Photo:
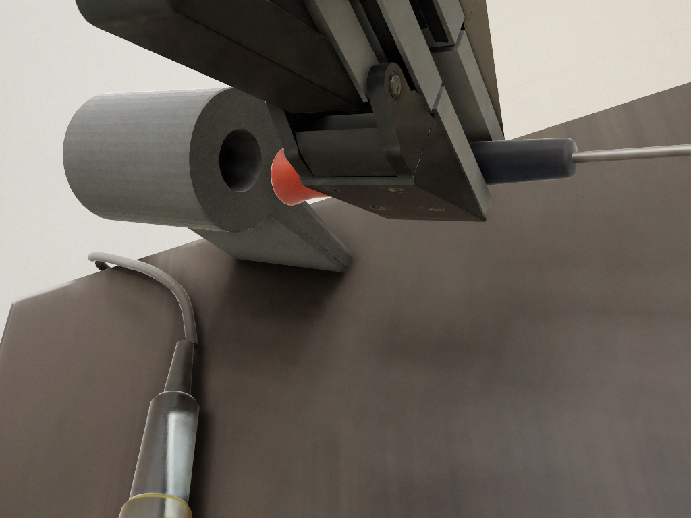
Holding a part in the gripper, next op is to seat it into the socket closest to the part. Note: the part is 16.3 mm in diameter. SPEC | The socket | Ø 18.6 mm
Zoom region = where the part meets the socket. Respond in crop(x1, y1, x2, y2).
crop(190, 120, 330, 260)
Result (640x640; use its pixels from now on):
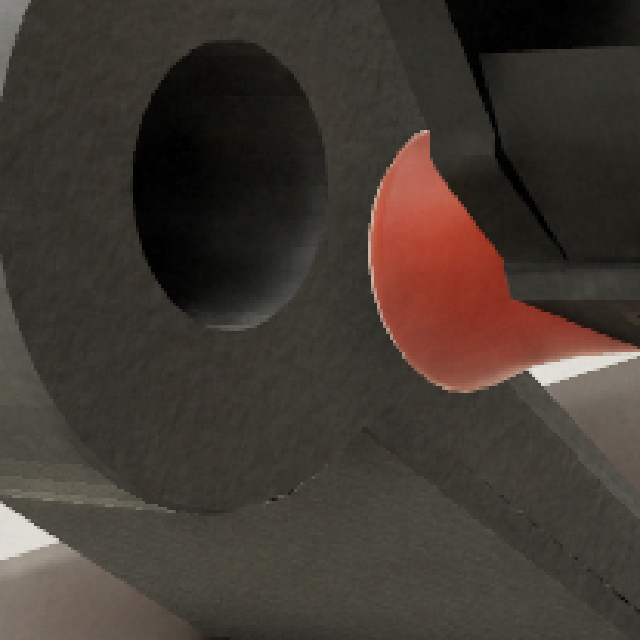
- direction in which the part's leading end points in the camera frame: [-0.83, -0.01, 0.56]
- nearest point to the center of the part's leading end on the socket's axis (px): x=455, y=191
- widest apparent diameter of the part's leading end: 266 px
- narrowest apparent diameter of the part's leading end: 165 px
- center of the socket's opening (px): x=233, y=185
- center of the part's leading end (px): x=448, y=258
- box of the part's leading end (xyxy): [362, 125, 528, 390]
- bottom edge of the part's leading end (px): x=453, y=392
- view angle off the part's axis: 52 degrees
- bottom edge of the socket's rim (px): x=231, y=331

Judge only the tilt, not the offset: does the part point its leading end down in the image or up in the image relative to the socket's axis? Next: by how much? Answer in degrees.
down, 5 degrees

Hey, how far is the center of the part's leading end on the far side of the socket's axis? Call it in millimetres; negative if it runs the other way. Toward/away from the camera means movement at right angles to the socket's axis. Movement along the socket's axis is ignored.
-0.5

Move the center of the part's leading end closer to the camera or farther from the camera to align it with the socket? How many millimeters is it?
farther, 0.5 mm
